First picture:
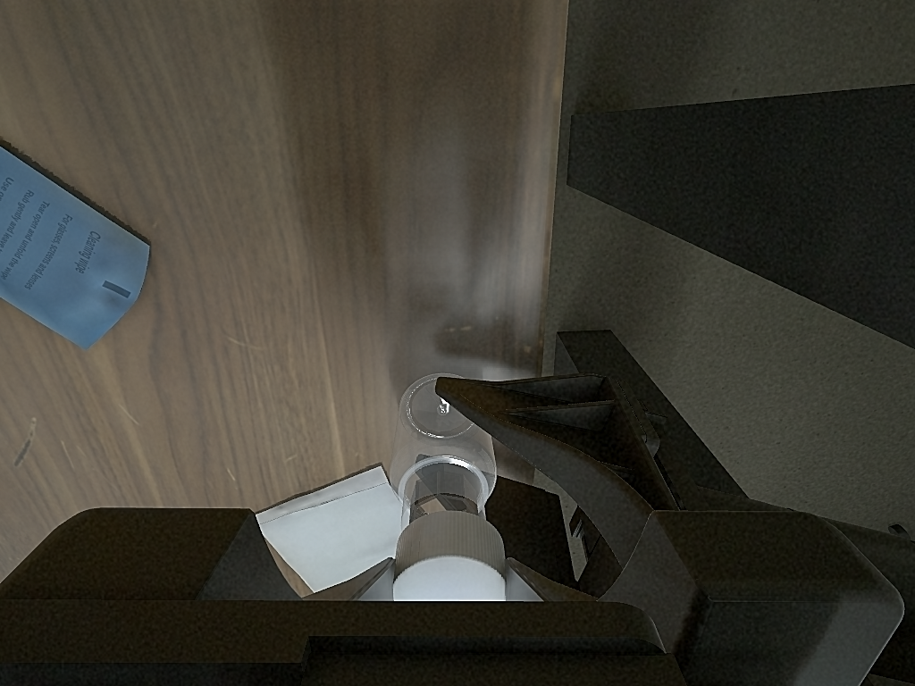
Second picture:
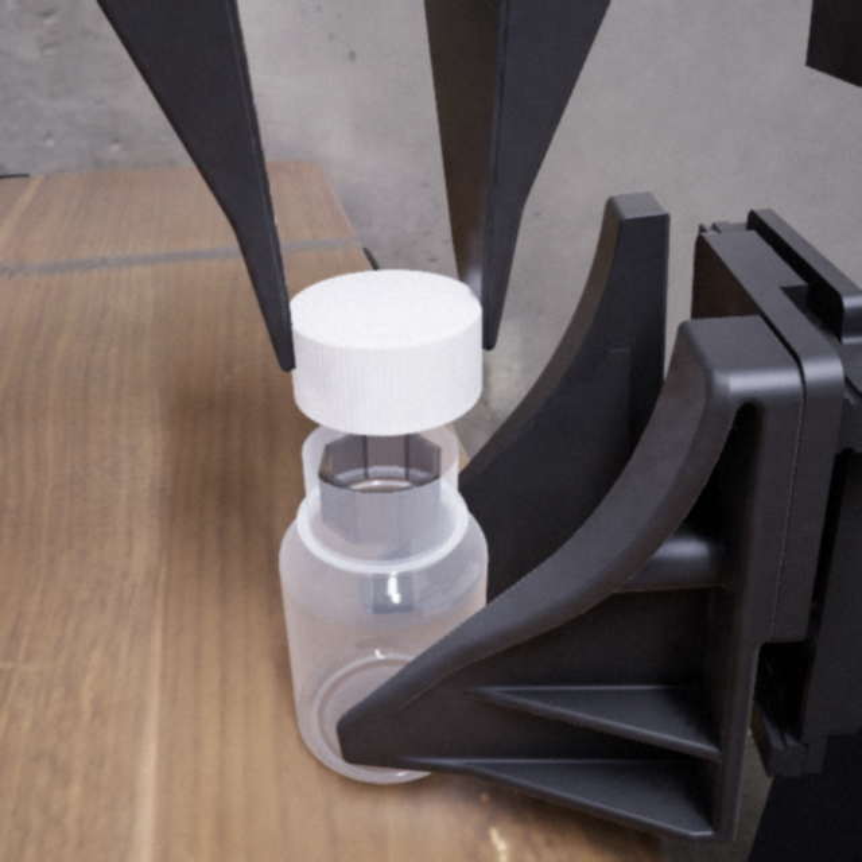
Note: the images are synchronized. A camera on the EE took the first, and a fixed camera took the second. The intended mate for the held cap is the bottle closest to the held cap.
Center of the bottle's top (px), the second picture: [380, 458]
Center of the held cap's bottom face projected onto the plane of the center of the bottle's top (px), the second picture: [390, 452]
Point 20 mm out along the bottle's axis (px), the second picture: [377, 371]
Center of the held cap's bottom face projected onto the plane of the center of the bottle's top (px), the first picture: [449, 516]
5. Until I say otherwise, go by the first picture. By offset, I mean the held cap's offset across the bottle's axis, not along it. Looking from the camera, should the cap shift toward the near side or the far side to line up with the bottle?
Far side
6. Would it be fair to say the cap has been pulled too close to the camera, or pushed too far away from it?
pulled
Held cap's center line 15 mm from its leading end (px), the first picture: [449, 589]
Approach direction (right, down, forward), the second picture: [0.00, 0.86, 0.51]
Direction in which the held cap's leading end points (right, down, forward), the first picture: [-0.01, -0.43, 0.90]
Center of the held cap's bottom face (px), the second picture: [388, 387]
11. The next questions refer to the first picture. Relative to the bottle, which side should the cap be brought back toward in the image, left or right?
Left
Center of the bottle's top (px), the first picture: [443, 520]
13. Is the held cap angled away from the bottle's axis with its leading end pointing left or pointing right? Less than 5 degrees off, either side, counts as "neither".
neither
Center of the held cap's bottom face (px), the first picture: [450, 550]
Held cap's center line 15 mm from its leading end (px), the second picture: [384, 317]
